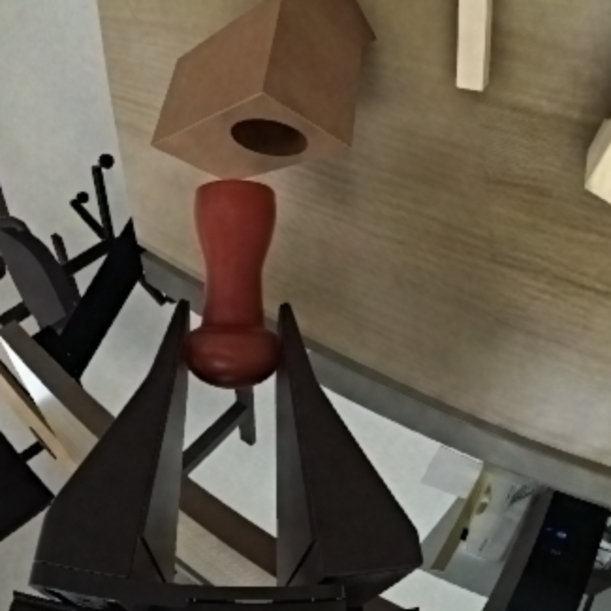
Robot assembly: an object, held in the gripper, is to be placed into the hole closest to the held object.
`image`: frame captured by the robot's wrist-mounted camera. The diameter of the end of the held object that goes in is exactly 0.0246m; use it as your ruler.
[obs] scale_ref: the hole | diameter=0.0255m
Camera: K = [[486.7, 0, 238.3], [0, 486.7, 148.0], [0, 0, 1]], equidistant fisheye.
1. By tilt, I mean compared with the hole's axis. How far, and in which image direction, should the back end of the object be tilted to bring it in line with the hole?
11° to the left
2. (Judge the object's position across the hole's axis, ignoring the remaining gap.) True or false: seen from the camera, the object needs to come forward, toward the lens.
False
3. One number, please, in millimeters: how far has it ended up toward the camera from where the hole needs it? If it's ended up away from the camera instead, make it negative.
+4 mm
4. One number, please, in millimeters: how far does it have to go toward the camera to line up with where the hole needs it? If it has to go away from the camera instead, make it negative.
-4 mm
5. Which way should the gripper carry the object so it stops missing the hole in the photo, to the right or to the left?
It should carry it to the right.
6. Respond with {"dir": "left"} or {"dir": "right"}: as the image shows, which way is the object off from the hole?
{"dir": "left"}
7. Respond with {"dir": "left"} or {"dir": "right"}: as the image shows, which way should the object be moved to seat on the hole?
{"dir": "right"}
